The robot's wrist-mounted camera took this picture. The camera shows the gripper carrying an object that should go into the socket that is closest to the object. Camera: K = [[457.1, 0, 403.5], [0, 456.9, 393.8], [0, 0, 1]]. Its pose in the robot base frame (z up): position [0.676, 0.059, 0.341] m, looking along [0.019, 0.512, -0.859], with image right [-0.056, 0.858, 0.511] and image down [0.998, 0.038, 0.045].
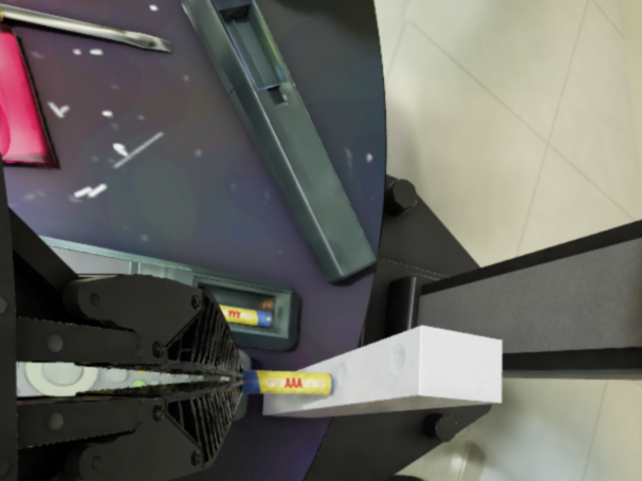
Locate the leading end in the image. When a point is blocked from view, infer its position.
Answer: (330, 383)

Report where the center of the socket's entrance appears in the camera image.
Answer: (341, 373)

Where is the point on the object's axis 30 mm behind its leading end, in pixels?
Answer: (265, 382)

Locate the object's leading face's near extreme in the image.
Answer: (333, 384)

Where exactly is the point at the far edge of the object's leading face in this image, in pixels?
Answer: (328, 383)

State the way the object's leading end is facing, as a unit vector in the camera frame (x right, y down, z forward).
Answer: [0.93, 0.02, 0.38]

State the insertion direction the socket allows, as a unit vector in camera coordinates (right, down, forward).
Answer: [0.86, 0.08, 0.51]

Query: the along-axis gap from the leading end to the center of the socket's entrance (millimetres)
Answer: 2 mm

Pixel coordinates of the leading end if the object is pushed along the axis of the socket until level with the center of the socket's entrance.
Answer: (335, 384)

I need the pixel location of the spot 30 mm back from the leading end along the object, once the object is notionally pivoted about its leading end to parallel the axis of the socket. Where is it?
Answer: (267, 377)

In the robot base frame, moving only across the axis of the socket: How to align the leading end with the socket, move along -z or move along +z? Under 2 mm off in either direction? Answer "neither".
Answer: +z

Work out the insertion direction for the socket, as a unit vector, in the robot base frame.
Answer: [0.04, 1.00, 0.00]

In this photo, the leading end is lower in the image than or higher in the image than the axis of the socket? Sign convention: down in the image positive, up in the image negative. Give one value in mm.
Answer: 5

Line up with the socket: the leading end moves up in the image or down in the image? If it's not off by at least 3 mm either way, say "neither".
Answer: Up

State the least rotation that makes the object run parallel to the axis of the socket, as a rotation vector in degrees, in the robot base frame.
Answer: [-8, 0, -4]

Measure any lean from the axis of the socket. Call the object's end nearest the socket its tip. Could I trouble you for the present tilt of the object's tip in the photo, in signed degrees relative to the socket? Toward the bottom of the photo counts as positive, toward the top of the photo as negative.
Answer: -4°

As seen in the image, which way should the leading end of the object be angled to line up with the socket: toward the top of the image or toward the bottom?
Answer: bottom

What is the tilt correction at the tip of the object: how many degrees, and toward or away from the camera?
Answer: 8° away from the camera

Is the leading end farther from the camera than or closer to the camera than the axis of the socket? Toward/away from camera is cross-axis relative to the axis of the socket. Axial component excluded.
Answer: Farther

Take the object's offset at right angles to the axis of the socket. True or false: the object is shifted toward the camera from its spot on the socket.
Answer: False
